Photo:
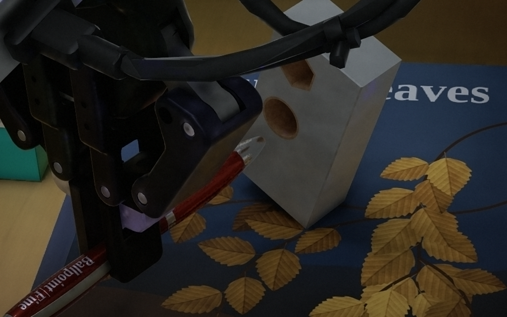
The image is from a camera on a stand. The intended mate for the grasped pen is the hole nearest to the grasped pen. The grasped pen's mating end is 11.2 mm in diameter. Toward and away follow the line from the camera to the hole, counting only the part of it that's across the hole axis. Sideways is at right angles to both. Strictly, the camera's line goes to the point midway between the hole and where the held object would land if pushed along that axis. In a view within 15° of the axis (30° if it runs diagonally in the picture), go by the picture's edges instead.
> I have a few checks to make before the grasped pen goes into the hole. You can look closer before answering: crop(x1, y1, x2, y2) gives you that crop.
crop(210, 40, 350, 180)
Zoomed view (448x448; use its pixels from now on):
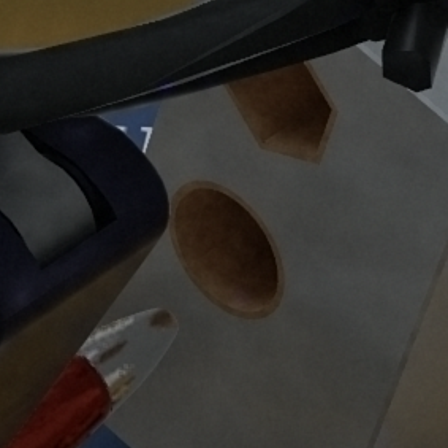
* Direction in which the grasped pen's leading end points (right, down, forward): [0.69, -0.52, 0.50]

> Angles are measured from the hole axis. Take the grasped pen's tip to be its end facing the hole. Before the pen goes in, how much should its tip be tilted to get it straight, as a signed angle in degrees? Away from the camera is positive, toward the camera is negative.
+4.5°

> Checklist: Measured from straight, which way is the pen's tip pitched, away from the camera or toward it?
The tip is pitched 4.5° toward the camera.

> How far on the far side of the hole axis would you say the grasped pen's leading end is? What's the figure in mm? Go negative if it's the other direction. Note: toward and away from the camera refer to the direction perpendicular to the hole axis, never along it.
3.5

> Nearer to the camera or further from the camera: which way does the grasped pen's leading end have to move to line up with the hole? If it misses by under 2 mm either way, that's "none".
Nearer
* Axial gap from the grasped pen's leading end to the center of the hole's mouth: 10.4 mm

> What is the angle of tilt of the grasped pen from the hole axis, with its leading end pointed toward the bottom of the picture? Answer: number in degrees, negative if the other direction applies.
-2.2

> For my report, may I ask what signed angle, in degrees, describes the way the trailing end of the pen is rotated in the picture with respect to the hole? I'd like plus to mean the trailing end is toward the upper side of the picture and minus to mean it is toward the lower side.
-2.2°
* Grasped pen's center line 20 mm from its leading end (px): [53, 406]
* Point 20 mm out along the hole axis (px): [114, 326]
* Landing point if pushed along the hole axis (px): [225, 280]
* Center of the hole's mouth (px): [225, 250]
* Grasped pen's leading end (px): [168, 319]
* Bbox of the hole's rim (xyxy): [174, 188, 277, 312]
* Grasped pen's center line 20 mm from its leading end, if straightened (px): [55, 397]
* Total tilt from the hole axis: 5.0 degrees
